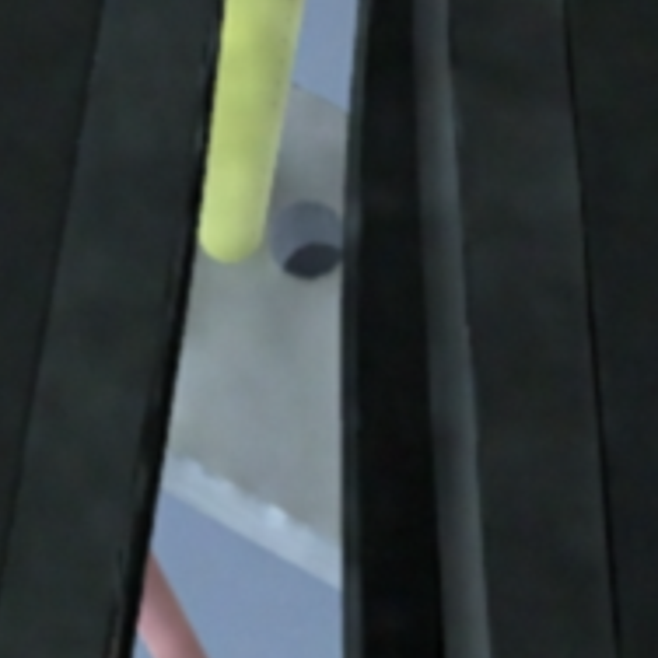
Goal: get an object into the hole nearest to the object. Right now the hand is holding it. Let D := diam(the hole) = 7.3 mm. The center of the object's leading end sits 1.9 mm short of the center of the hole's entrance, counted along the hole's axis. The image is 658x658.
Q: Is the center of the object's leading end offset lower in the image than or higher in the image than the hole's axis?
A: higher
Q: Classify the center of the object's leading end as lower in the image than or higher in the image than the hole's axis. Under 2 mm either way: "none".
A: none
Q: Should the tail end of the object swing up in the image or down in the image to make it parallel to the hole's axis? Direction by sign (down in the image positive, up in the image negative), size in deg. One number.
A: -3
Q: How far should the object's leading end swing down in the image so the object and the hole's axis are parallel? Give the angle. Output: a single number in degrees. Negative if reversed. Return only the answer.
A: +3
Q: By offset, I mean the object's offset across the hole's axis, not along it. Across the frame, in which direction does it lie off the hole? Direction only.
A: left
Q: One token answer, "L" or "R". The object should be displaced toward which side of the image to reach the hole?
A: R
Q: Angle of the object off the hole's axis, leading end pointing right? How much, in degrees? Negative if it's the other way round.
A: -6
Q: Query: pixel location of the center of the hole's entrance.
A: (307, 239)
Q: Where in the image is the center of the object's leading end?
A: (230, 229)
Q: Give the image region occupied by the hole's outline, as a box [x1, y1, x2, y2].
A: [268, 201, 347, 278]
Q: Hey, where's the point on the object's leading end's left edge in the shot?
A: (197, 230)
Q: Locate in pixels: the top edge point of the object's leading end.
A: (229, 197)
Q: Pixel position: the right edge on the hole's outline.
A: (348, 238)
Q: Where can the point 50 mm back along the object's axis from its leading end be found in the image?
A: (246, 102)
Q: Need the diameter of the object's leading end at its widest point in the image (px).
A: 66 px
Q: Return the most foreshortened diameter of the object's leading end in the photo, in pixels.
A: 64 px
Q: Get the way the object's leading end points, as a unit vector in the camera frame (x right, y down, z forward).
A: [0.03, 0.34, 0.94]
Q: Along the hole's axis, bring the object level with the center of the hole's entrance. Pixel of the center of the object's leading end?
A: (231, 234)
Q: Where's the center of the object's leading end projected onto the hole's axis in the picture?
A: (306, 234)
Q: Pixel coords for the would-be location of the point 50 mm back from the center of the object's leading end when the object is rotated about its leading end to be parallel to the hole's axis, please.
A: (175, 75)
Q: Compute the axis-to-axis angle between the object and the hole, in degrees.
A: 7°
